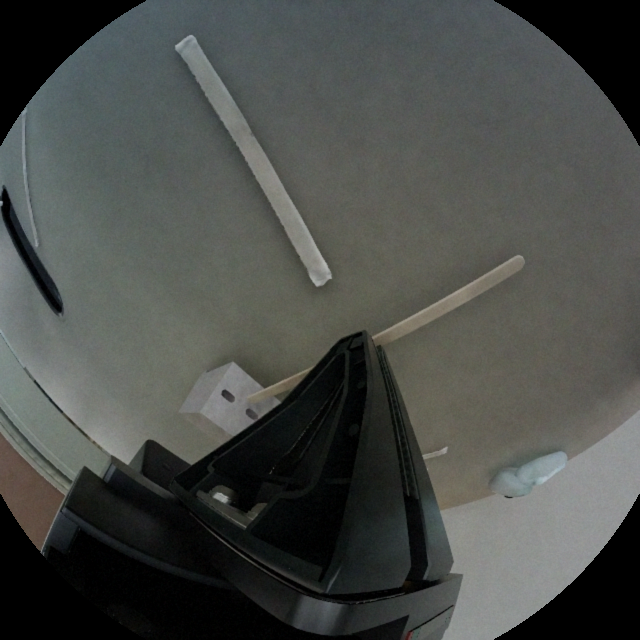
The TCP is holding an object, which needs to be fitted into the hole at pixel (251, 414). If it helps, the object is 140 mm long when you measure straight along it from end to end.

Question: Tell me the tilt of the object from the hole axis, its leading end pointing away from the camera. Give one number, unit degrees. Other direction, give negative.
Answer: -9
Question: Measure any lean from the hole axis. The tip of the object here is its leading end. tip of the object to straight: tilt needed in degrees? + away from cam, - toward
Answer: +9°
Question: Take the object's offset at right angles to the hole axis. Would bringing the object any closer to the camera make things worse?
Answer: Yes
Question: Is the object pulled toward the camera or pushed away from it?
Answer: pulled
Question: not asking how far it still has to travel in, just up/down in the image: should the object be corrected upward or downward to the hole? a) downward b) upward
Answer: a
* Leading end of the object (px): x=248, y=400
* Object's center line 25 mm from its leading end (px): x=279, y=387
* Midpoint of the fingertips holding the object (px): x=359, y=349
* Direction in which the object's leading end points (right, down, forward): [-0.77, 0.46, 0.45]
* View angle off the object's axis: 40°
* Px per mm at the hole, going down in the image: 1.8
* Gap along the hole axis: 4 mm
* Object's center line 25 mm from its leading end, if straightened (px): x=275, y=397
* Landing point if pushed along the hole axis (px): x=245, y=401
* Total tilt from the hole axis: 13°
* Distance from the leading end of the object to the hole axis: 8 mm
